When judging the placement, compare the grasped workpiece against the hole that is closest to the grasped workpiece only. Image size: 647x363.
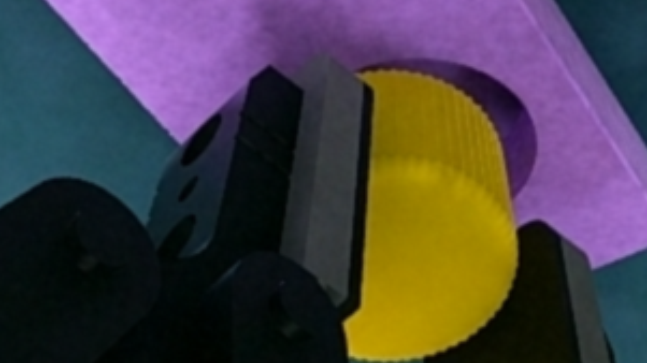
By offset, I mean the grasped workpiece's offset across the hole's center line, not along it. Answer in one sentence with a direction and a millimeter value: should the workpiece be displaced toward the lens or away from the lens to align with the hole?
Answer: It should be displaced 1.1 mm away from the lens.
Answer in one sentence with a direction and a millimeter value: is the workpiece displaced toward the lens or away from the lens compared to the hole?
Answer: It is displaced 1.1 mm toward the lens.
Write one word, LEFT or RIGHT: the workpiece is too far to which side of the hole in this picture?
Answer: LEFT
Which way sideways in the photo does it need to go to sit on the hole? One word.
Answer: right
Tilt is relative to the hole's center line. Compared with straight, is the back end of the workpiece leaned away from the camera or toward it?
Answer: Toward the camera
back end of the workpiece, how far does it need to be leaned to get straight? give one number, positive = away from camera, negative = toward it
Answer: +9°
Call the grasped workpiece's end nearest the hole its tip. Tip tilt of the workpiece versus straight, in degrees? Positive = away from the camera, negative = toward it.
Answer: +9°
